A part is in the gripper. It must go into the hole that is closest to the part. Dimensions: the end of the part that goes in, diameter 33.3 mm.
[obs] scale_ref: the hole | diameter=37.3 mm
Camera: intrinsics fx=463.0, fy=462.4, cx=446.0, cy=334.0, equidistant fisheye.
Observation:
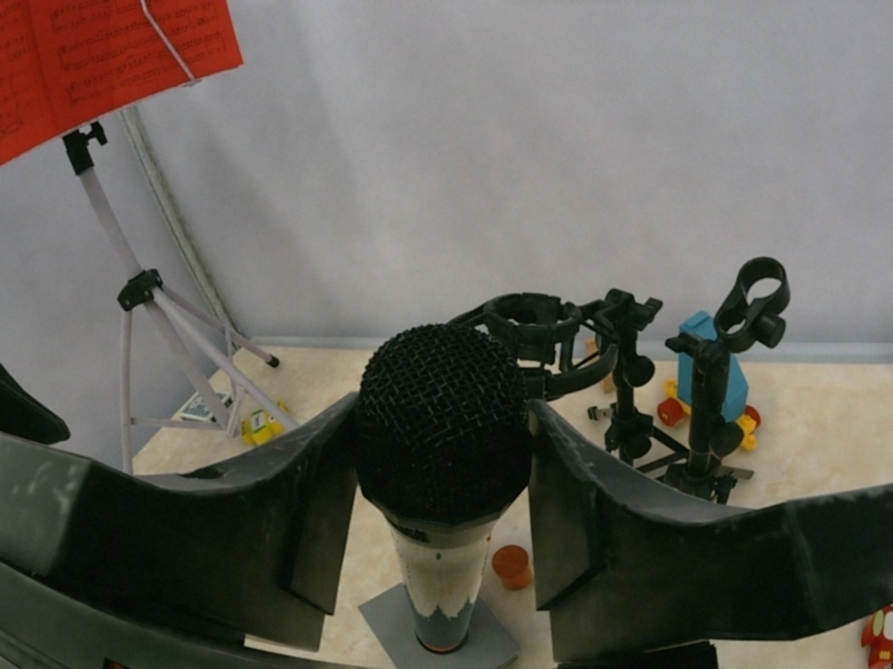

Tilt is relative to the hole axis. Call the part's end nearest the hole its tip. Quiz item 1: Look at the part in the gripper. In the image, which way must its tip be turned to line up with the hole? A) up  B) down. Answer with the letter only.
A
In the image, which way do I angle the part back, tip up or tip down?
Tip up
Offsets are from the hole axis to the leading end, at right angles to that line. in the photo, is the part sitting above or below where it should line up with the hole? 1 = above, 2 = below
2
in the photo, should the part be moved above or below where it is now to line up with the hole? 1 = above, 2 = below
1
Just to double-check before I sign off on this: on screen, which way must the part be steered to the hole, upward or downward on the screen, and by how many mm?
Upward, 1.6 mm
